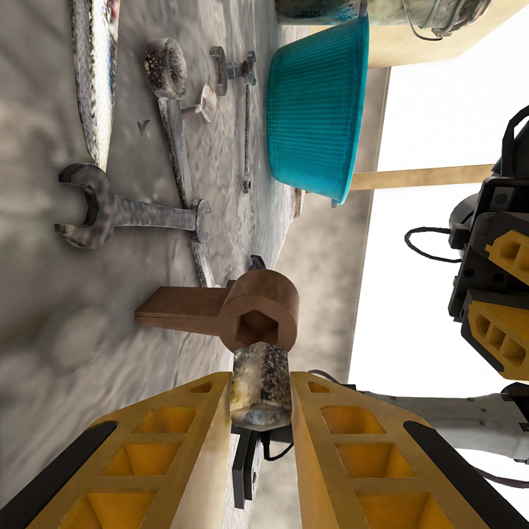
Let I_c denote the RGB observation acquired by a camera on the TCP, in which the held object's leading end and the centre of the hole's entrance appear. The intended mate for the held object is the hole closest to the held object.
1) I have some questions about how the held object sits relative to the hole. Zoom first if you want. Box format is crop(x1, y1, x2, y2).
crop(140, 240, 370, 470)
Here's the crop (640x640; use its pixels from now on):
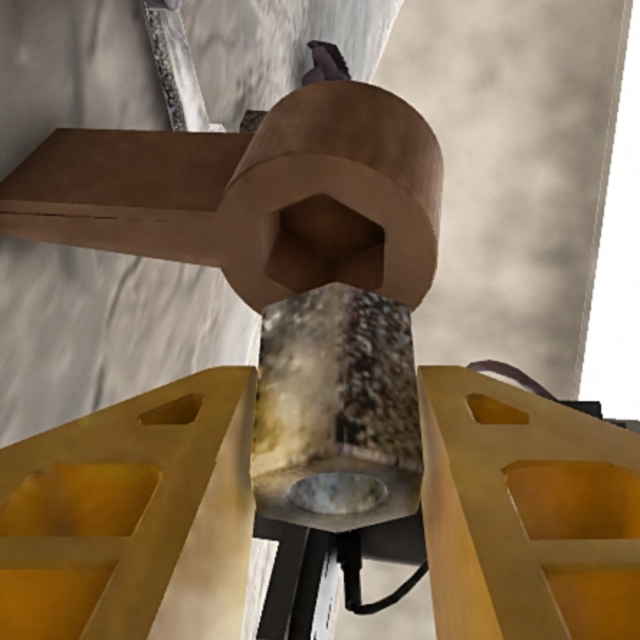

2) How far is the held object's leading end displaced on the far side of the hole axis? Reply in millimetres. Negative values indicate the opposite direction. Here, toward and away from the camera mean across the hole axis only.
-5.2

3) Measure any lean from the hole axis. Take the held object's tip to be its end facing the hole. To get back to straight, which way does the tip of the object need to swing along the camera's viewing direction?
Away from the camera

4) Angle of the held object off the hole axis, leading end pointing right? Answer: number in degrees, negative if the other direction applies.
-12

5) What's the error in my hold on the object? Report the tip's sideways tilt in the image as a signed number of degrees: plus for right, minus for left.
-12°
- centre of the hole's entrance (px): (322, 251)
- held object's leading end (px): (336, 330)
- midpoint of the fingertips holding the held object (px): (333, 400)
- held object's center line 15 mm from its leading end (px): (337, 457)
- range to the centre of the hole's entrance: 11.9 cm
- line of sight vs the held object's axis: 58°
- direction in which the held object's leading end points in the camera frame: [-0.01, -0.63, 0.77]
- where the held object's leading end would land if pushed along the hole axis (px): (359, 231)
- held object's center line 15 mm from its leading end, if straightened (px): (313, 433)
